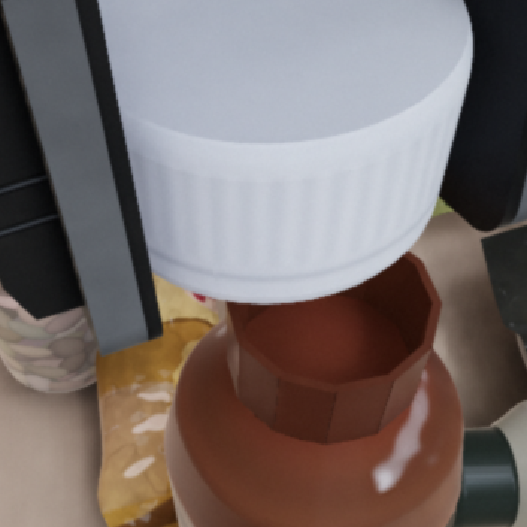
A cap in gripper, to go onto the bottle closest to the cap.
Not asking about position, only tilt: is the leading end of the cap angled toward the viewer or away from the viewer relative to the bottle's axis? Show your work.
Leading end at (264, 184)
20 mm back along its center line: (269, 27)
If it were straight, that would be at (270, 34)
The difference has a component of 8.1 px away from the viewer
At about 6.61 px/mm, that's 8.1 / 6.61 = 1.2 mm
Its back end leans asin(1.2 / 20) = 3° that way, so its leading end points toward the viewer
Final answer: toward
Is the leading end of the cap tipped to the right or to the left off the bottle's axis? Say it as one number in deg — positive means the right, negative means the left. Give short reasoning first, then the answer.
Leading end at (264, 184)
20 mm back along its center line: (269, 27)
If it were straight, that would be at (270, 34)
The difference has a component of 2.6 px to the left
At about 10.35 px/mm, that's 2.6 / 10.35 = 0.3 mm
Its back end leans asin(0.3 / 20) = 1° that way, so its leading end points to the right
Final answer: +1
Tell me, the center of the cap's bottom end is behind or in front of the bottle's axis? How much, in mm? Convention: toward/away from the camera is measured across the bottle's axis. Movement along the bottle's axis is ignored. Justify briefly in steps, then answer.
Leading end at (264, 184), bottle at (332, 301)
Gap along the axis ≈ 33.6 mm
Pushed straight on, it lands at (258, 342)
Its miss has a component of 47.7 px toward the viewer
Scale that way ≈ 5.27 px/mm
Offset = 47.7 / 5.27 = 9.1 mm
Final answer: 9.1 mm in front
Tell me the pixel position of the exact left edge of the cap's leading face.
(106, 175)
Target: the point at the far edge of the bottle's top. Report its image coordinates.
(339, 222)
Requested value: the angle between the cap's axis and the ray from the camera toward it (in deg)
48
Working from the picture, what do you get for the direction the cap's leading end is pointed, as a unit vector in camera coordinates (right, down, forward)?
[0.09, 0.57, 0.82]
